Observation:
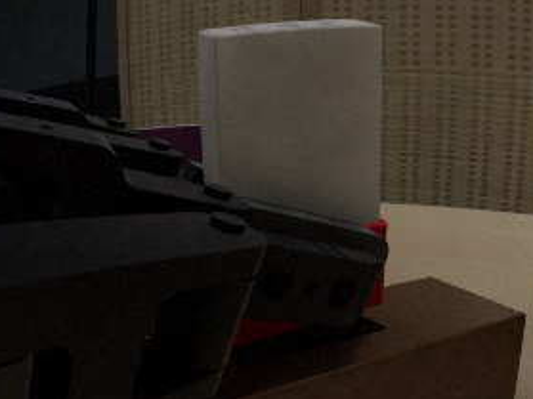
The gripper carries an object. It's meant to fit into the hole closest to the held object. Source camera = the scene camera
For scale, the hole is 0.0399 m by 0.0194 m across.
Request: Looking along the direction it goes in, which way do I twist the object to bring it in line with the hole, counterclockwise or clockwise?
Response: Twist it 7° counterclockwise.

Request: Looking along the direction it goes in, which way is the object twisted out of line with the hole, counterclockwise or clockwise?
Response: It's twisted 7° clockwise out of line.

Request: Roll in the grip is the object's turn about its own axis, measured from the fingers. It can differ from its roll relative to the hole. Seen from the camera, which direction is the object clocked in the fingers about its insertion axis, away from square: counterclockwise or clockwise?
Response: clockwise

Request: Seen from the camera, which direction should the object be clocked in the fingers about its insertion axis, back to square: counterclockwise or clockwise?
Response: counterclockwise

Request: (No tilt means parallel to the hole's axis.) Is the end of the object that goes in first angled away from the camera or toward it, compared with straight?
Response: away

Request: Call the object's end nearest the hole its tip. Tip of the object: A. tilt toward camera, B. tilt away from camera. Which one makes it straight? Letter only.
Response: A

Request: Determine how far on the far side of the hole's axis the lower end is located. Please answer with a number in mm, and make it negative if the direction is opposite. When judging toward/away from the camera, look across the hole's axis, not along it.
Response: 1.1
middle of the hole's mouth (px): (298, 333)
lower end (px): (297, 305)
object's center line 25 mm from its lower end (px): (293, 210)
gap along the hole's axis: 6.9 mm
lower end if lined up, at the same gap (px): (298, 307)
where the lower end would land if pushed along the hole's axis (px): (298, 332)
